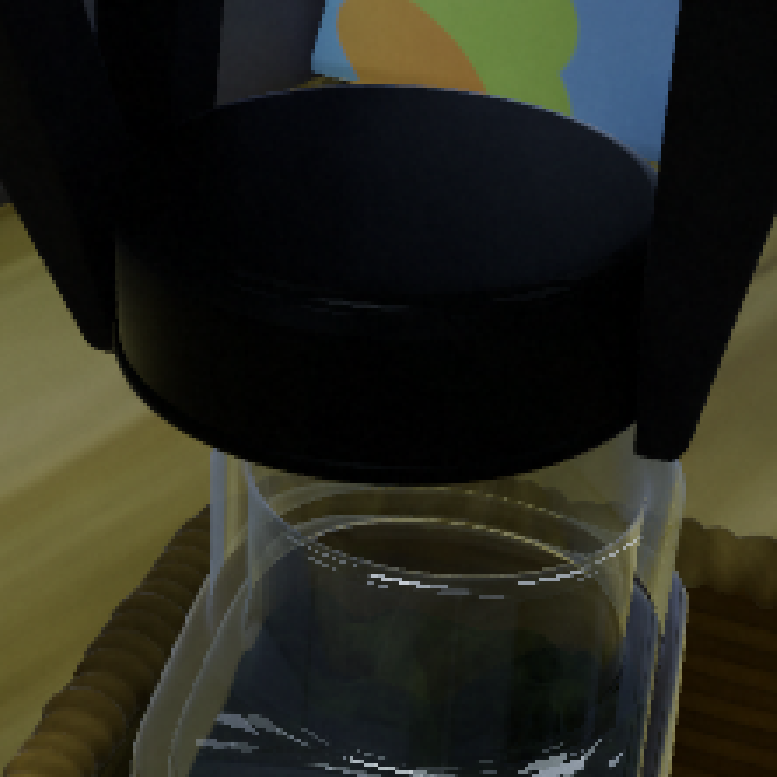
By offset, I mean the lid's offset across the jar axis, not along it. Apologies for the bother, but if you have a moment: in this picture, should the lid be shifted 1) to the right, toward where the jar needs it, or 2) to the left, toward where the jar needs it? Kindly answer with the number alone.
1
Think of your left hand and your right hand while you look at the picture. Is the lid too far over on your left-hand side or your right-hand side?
It's too far over on the left-hand side.
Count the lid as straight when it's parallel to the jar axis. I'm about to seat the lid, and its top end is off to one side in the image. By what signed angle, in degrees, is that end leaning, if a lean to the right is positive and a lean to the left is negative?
-2°
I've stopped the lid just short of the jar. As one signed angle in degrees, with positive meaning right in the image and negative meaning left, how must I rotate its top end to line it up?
2°
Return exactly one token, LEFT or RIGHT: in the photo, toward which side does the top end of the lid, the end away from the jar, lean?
LEFT
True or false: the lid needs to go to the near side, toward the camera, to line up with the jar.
True
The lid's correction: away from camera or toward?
Toward the camera.
